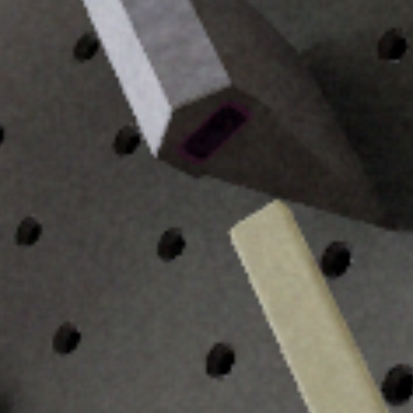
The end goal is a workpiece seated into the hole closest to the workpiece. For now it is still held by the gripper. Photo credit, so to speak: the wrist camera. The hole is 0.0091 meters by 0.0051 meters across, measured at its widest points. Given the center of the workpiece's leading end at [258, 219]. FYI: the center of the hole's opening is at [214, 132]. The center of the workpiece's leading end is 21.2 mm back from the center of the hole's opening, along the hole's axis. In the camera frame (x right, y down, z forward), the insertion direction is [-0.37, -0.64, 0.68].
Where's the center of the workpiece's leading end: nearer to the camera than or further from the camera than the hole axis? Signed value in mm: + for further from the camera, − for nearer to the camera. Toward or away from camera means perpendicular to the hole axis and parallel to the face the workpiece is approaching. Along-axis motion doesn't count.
-5
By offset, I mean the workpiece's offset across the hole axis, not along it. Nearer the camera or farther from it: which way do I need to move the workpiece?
Farther from it.
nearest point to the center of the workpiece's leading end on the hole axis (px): [268, 242]
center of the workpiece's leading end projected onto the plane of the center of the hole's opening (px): [204, 108]
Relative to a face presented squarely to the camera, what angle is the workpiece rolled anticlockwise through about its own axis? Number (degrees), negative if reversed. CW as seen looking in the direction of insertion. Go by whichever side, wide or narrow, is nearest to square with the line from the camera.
11.2
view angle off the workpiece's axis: 50.2°
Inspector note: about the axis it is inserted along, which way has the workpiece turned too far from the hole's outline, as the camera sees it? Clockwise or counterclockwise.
clockwise
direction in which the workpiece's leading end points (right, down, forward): [-0.35, -0.63, 0.69]
